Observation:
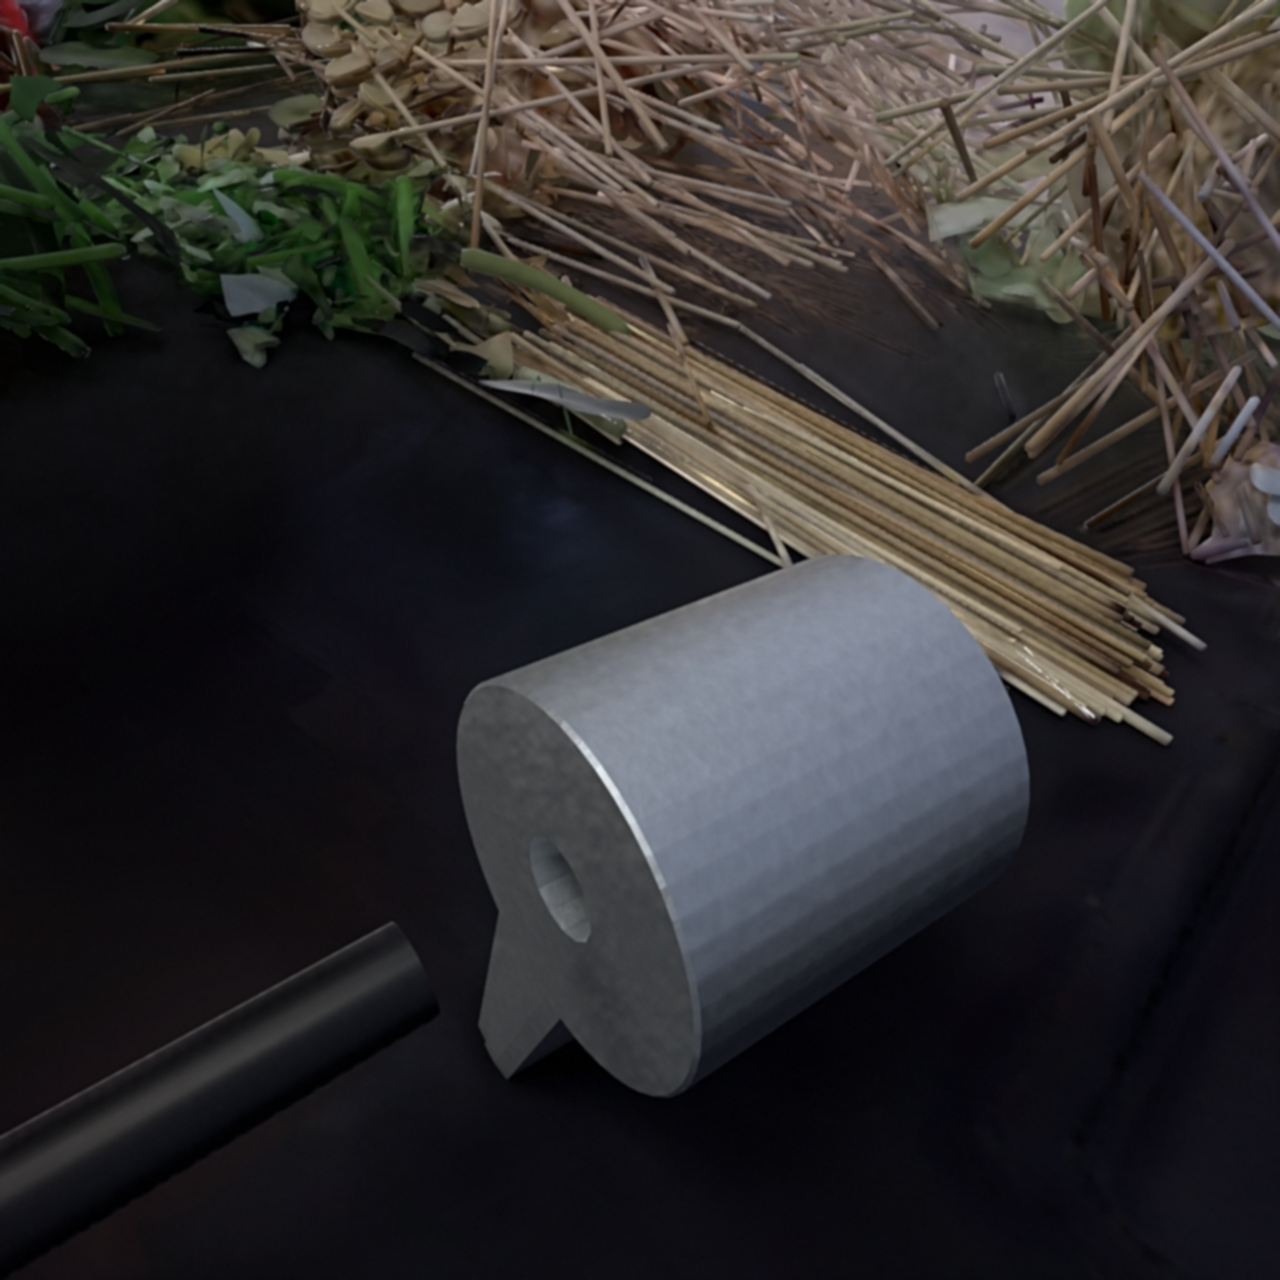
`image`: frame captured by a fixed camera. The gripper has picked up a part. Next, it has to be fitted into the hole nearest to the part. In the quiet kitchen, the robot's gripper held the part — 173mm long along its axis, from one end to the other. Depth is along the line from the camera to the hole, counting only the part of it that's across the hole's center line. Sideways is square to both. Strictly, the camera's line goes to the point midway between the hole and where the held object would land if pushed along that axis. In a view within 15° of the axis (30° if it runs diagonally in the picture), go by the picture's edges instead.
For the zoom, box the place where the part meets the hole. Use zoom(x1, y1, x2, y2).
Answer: zoom(10, 550, 740, 1280)
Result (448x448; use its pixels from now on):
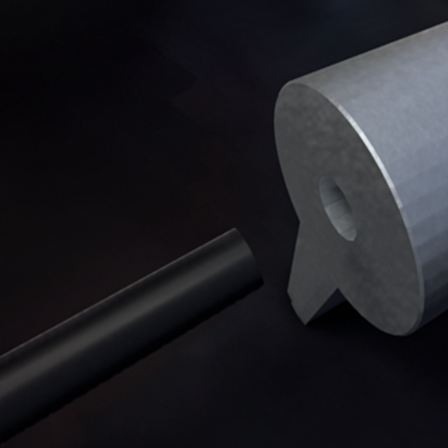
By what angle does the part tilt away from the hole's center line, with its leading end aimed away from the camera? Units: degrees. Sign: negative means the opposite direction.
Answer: -4
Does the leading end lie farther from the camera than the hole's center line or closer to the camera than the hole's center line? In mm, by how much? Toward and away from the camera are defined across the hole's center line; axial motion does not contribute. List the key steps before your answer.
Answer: Leading end at (248, 256), hole at (337, 208)
Gap along the axis ≈ 20.4 mm
Pushed straight in, it lands at (338, 210)
Its miss has a component of 0.5 px closer to the camera
Scale that way ≈ 1.66 px/mm
Offset = 0.5 / 1.66 = 0.3 mm
Final answer: Closer, 0.3 mm
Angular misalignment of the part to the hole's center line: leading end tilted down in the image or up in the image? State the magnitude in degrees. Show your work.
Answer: Leading end at (248, 256)
30 mm back along its center line: (89, 347)
If it were straight, that would be at (86, 340)
The difference has a component of 8.0 px down in the image
At about 6.01 px/mm, that's 8.0 / 6.01 = 1.3 mm
Its back end leans asin(1.3 / 30) = 2° that way, so its leading end points up in the image
Final answer: Up, 2°
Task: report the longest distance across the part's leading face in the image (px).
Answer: 65 px
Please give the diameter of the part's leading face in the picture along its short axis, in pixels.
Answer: 9 px
